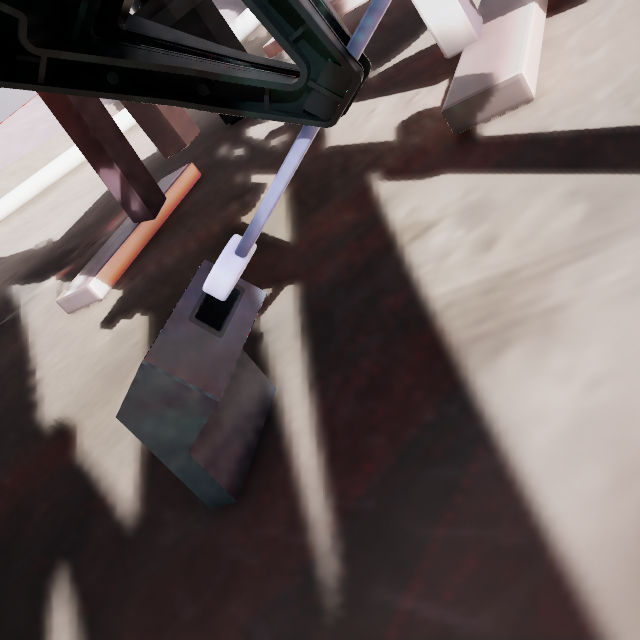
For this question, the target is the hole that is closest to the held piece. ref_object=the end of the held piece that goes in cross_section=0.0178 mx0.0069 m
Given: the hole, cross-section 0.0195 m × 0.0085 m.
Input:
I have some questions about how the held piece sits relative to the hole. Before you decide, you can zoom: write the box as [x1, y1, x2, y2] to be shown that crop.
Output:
[90, 80, 390, 380]
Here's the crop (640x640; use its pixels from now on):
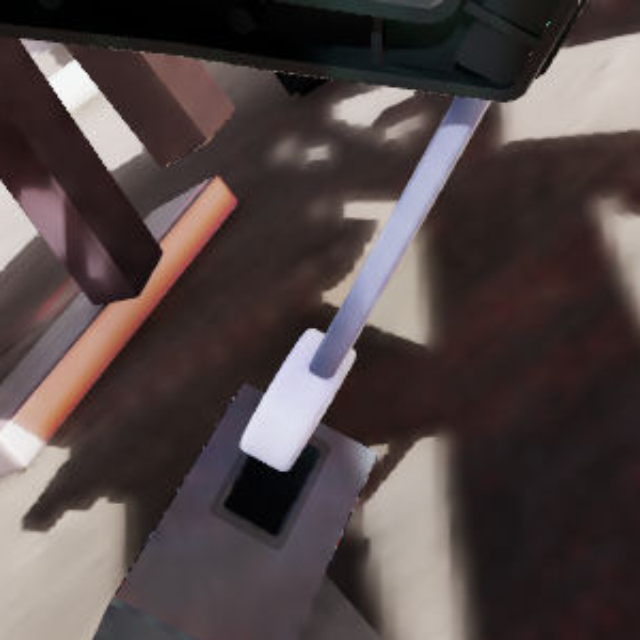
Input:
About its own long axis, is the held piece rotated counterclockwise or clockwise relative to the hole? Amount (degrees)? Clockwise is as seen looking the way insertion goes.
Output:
clockwise, 3 degrees
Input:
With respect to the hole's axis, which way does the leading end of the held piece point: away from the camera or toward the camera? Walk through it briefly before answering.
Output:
If it were straight, the held piece would be seen about 49° from end-on
It's seen about 56° from end-on
Its tail end leans 56 - 49 = 7° away from the camera, so its leading end points toward the camera
=> toward
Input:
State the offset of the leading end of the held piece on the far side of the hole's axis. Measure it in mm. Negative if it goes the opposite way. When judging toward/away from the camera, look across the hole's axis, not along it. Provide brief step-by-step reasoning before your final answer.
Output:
Leading end at (269, 452), hole at (273, 476)
Gap along the axis ≈ 3.4 mm
Pushed straight in, it lands at (260, 469)
Its miss has a component of 0.2 px away from the camera
Scale that way ≈ 5.11 px/mm
Offset = 0.2 / 5.11 = 0.0 mm
=> 0.0
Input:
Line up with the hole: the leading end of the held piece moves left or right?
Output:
right
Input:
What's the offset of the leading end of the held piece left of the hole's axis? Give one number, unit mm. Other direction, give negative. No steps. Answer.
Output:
+1.9
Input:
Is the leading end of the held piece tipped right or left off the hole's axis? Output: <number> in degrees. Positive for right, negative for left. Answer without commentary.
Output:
-1
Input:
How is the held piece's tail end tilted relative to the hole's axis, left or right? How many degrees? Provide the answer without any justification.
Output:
right, 1 degree
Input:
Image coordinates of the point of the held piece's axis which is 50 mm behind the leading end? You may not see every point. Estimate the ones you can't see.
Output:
(448, 127)
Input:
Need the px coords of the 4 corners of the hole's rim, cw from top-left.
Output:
(267, 420), (323, 449), (279, 537), (218, 506)
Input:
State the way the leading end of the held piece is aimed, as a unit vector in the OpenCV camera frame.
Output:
[-0.48, 0.70, 0.53]
